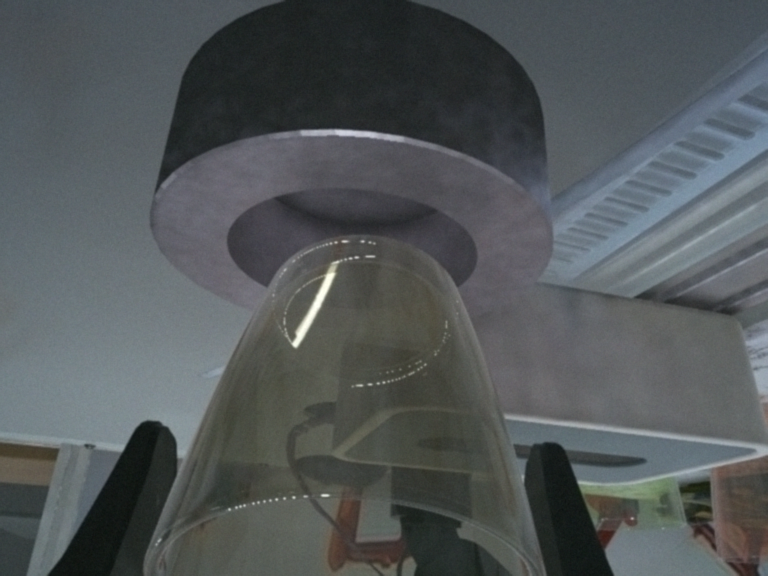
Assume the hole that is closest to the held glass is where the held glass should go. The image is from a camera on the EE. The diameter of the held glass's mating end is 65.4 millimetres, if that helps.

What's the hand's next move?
Swing the held glass's back end 24° away from the camera, pivoting on its leading end. Shift the held glass 4.1 mm left and 4.3 mm toward the camera. Then slide it straight in.
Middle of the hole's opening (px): (352, 259)
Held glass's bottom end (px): (364, 311)
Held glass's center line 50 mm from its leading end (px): (353, 464)
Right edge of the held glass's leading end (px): (460, 318)
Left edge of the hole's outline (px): (228, 250)
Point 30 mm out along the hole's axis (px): (345, 359)
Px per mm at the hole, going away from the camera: 1.7
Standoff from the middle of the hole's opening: 13.9 mm
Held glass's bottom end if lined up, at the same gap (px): (349, 304)
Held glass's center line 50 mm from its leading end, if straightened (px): (352, 496)
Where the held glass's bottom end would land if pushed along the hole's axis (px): (366, 267)
